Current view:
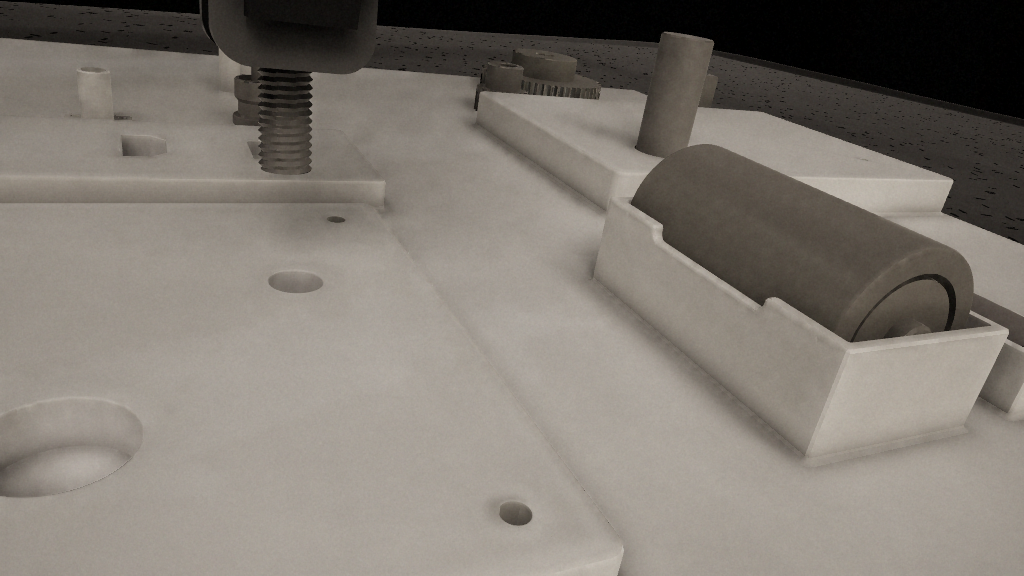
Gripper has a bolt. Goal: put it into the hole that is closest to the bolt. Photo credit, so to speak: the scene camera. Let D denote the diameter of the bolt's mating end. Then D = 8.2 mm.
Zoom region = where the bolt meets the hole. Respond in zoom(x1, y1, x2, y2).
zoom(110, 0, 460, 350)
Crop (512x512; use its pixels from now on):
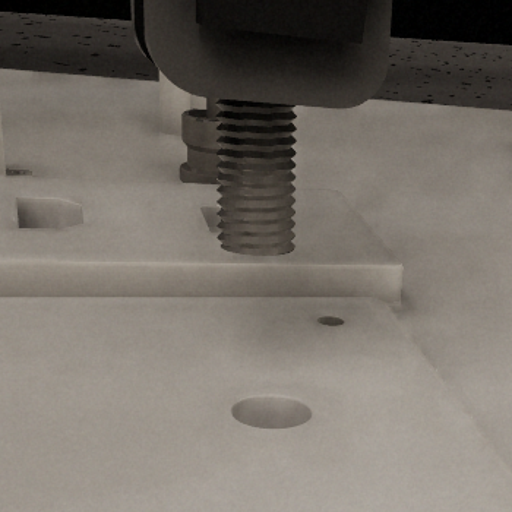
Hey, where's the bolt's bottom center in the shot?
(256, 247)
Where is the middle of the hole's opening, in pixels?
(272, 410)
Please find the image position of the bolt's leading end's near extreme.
(256, 255)
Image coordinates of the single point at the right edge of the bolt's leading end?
(295, 249)
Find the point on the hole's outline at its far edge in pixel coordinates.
(272, 394)
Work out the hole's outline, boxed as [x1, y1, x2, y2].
[232, 394, 311, 427]
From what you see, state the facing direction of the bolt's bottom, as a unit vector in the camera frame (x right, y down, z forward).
[-0.11, 0.93, 0.34]
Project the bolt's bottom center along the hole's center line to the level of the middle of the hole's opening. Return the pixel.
(253, 401)
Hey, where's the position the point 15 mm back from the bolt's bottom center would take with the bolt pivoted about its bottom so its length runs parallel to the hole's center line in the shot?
(259, 109)
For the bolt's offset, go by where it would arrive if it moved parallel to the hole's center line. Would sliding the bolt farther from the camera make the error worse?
Yes
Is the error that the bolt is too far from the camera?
Yes
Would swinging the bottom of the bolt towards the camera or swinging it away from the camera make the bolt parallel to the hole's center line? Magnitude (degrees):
away, 5°
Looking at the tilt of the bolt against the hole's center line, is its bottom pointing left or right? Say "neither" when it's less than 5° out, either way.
neither
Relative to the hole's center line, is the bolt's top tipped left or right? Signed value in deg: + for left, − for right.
1
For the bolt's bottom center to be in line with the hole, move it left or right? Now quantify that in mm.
right, 2.1 mm
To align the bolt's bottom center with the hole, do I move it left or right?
right
